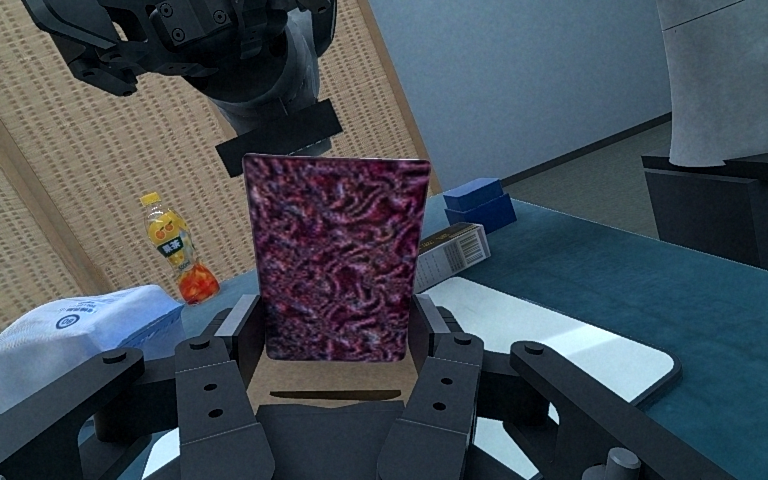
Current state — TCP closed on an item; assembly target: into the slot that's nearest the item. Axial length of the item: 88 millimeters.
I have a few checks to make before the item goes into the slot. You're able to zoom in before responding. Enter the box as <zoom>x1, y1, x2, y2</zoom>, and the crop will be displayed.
<zoom>180, 80, 580, 480</zoom>
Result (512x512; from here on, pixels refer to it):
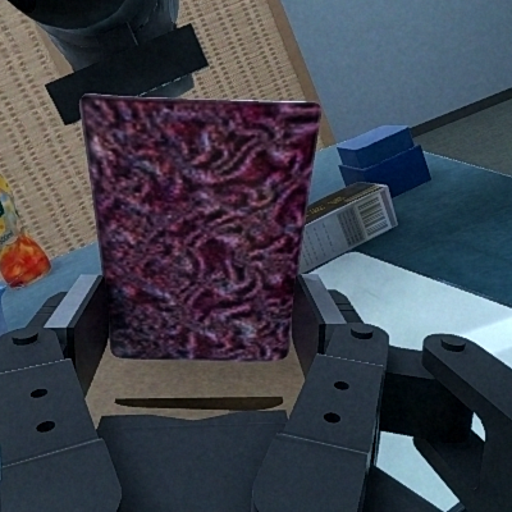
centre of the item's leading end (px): [200, 359]
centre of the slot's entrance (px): [199, 404]
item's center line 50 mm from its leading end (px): [202, 231]
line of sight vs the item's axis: 41°
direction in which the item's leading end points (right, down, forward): [-0.07, 0.85, 0.53]
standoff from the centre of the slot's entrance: 27.8 mm
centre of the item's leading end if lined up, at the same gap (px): [200, 341]
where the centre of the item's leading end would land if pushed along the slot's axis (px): [200, 423]
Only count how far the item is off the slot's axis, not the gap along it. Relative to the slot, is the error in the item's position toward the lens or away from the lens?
Toward the lens
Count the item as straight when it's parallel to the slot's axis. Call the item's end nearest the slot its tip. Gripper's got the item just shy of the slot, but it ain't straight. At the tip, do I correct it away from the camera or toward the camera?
Toward
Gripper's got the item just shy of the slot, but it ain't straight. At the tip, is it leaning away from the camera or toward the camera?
Away
